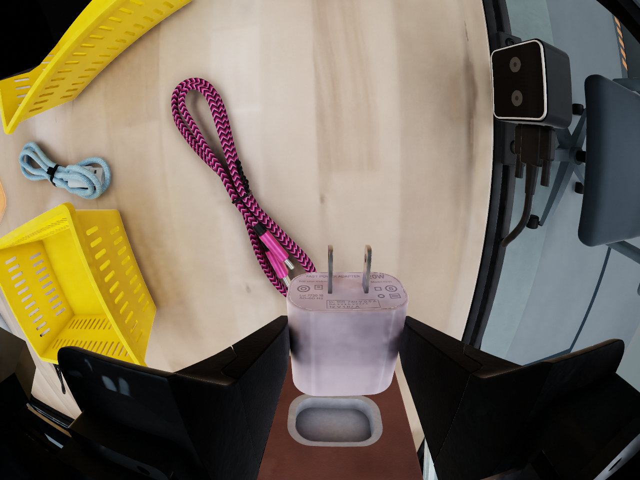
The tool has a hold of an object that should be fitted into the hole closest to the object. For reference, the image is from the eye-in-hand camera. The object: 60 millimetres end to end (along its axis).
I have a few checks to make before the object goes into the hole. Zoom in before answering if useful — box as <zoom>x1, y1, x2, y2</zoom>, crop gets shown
<zoom>170, 120, 530, 480</zoom>
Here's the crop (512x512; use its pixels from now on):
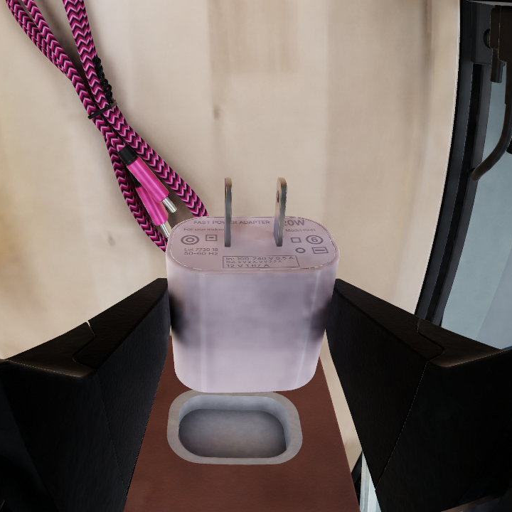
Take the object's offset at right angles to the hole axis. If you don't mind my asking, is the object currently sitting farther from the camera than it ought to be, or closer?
closer
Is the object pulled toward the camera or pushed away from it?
pulled
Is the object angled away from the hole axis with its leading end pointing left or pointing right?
right
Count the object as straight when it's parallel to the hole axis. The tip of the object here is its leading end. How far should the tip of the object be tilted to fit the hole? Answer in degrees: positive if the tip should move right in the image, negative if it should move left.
-5°
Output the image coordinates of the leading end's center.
x=245, y=358
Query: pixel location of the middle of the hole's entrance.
x=235, y=425
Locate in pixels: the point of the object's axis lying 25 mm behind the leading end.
x=249, y=297
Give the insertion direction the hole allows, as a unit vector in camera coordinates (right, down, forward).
[-0.08, 0.94, 0.34]
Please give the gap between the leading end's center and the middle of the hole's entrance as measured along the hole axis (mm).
57
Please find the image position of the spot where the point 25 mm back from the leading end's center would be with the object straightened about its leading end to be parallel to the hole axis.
x=256, y=297
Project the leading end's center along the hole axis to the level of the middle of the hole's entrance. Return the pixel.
x=226, y=447
